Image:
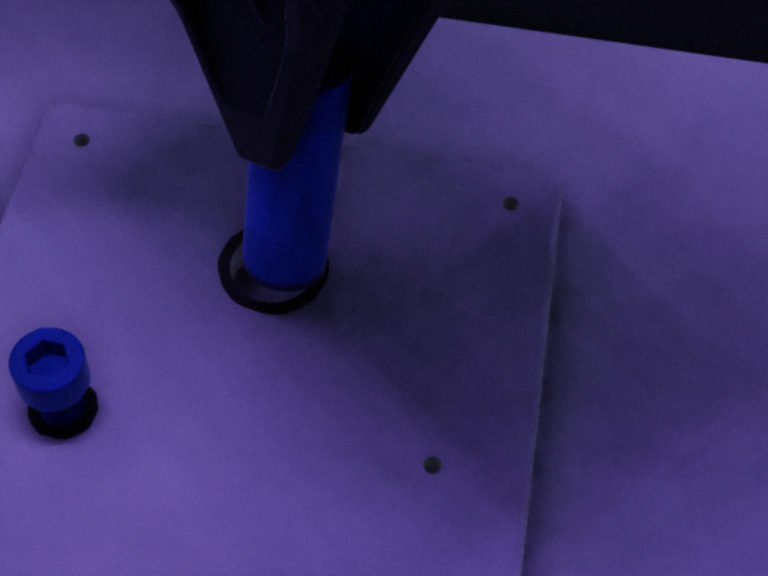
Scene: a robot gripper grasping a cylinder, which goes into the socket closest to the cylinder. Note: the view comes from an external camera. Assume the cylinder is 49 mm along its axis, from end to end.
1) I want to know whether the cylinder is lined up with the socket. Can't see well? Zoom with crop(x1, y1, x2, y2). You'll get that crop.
crop(110, 100, 430, 420)
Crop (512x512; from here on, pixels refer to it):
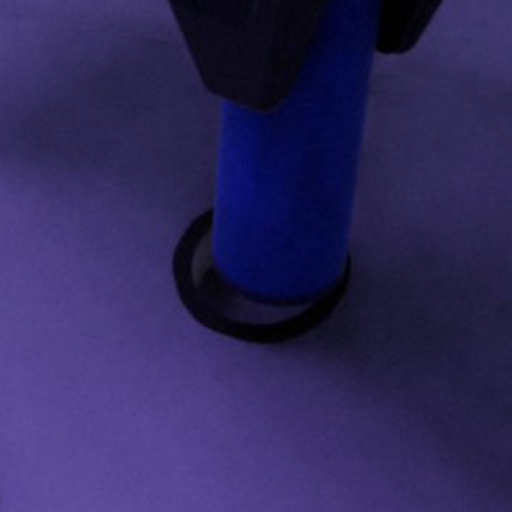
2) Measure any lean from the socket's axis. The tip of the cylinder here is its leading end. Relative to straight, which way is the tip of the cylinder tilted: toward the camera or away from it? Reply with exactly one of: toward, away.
toward
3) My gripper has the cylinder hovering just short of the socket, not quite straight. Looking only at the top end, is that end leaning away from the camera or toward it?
Away from the camera.
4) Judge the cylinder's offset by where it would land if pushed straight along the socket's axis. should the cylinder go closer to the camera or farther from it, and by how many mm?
farther from the camera, 4.4 mm
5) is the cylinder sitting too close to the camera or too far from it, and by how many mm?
too close to the camera, 4.4 mm
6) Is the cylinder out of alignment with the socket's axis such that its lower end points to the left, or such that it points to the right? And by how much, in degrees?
left, 5.8 deg
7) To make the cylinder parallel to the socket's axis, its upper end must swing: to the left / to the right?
left
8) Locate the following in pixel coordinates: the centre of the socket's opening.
(261, 265)
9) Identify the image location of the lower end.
(278, 258)
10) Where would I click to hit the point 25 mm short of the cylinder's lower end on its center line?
(294, 107)
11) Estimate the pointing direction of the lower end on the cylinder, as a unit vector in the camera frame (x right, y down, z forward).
[-0.12, 0.66, 0.74]
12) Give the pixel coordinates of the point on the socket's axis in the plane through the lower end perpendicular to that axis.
(259, 229)
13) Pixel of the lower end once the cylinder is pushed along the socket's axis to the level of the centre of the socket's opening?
(280, 294)
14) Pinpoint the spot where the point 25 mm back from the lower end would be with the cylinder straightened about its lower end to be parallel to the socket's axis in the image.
(272, 132)
